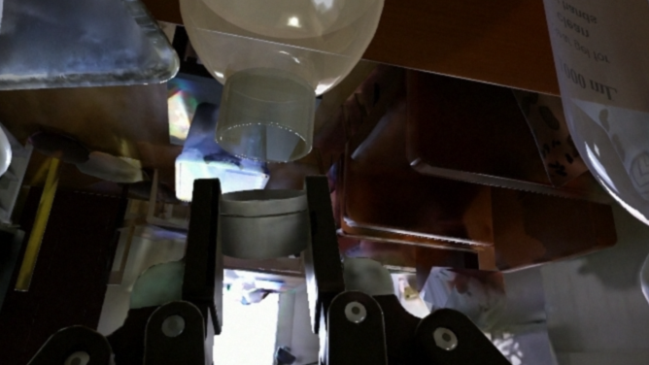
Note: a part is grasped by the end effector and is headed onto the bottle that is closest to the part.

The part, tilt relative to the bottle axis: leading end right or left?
Left

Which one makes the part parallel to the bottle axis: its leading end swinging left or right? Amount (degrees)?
Right, 9°

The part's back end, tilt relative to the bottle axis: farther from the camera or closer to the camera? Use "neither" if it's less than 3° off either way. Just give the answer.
Farther

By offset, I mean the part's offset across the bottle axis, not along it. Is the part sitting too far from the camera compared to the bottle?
Yes
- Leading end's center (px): (262, 194)
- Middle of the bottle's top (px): (263, 144)
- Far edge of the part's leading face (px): (259, 188)
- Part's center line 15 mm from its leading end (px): (264, 246)
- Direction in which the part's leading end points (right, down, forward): [-0.04, -1.00, -0.05]
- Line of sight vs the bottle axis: 65°
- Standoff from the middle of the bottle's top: 1.04 cm
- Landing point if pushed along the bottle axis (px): (265, 160)
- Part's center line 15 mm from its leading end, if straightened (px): (255, 247)
